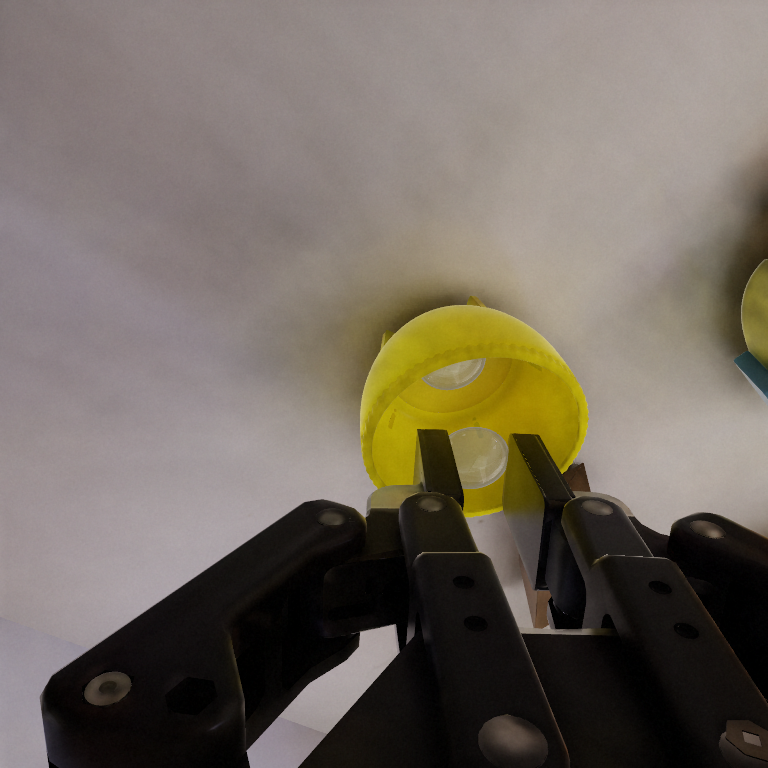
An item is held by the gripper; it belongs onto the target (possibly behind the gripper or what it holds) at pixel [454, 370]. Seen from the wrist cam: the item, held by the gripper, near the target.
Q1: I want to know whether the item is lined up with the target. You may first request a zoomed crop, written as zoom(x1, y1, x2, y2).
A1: zoom(360, 310, 560, 510)
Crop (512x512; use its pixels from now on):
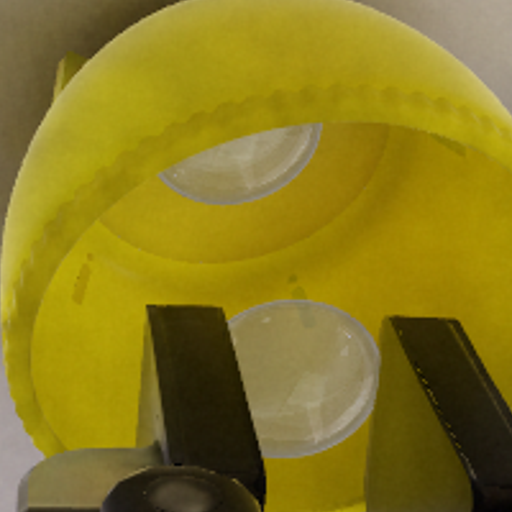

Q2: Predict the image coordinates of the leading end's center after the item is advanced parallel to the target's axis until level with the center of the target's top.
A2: (237, 216)

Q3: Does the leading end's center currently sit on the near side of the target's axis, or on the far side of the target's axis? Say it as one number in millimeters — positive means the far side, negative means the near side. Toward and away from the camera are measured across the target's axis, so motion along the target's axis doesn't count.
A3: 8.1

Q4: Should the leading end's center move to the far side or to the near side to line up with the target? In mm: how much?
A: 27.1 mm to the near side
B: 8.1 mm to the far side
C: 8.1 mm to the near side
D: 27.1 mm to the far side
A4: C

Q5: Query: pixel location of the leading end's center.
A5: (283, 361)

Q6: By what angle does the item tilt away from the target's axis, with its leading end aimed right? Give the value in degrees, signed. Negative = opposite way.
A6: 6.4

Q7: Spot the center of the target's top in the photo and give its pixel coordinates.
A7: (242, 155)

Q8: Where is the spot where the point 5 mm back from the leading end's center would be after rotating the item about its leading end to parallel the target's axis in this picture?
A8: (295, 396)

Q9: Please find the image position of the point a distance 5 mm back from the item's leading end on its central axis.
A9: (289, 397)

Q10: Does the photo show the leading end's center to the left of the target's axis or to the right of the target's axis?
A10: left

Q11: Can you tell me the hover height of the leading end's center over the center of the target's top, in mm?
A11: 23.2 mm
